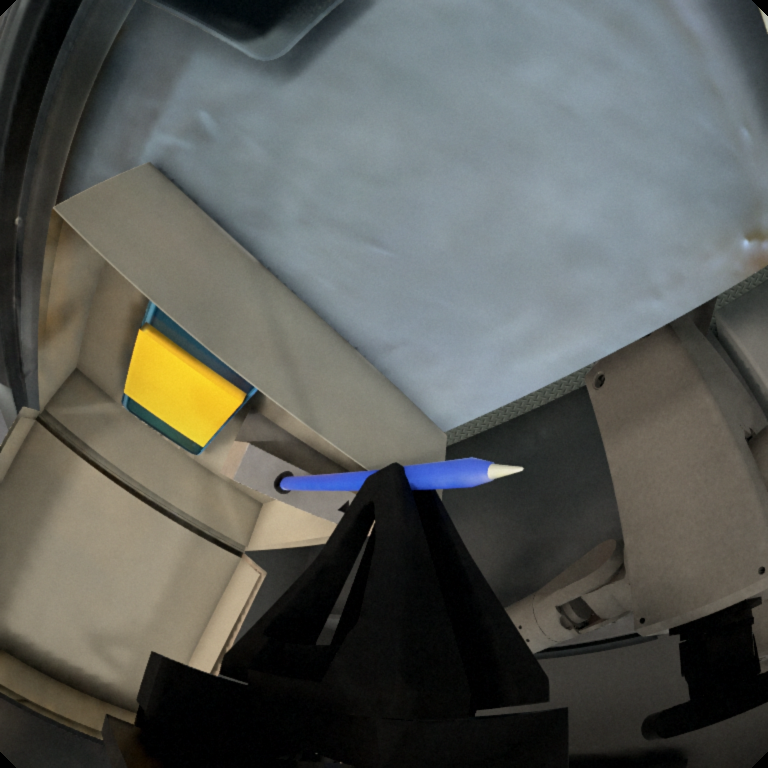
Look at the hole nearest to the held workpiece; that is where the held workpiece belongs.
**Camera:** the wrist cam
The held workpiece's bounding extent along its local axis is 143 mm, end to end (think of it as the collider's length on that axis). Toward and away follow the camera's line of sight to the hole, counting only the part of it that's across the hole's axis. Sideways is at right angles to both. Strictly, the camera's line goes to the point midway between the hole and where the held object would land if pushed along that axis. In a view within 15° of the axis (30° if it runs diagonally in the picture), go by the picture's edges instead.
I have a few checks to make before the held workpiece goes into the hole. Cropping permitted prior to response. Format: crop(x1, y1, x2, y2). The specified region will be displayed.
crop(230, 440, 330, 540)
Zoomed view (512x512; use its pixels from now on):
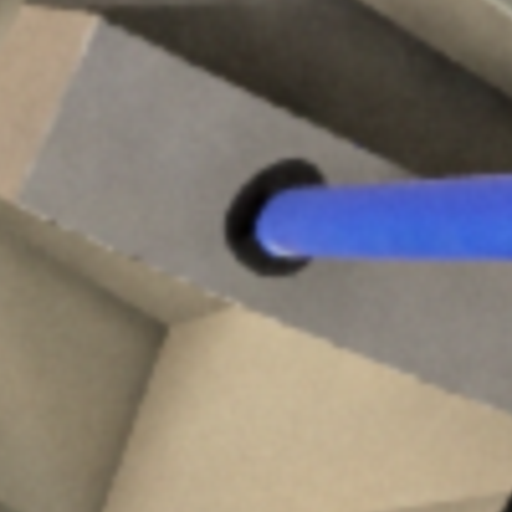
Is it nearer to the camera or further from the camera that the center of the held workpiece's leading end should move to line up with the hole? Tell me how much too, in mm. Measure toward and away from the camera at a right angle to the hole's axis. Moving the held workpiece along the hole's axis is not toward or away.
4.1 mm further
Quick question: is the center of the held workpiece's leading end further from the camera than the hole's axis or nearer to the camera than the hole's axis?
nearer
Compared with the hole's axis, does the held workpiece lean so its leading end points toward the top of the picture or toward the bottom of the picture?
down
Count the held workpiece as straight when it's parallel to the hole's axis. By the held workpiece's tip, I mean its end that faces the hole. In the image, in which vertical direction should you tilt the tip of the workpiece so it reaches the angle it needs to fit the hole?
Up
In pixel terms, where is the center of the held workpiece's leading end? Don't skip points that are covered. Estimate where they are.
(278, 222)
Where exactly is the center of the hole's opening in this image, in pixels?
(279, 215)
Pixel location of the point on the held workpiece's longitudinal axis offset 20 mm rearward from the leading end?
(355, 221)
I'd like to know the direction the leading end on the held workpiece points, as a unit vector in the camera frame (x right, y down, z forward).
[-0.61, 0.24, 0.76]
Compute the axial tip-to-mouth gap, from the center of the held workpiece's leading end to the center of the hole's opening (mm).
10.3
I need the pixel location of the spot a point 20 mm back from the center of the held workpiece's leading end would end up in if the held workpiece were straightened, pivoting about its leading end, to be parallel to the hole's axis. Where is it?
(353, 248)
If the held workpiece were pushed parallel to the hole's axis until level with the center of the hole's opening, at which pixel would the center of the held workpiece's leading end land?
(245, 210)
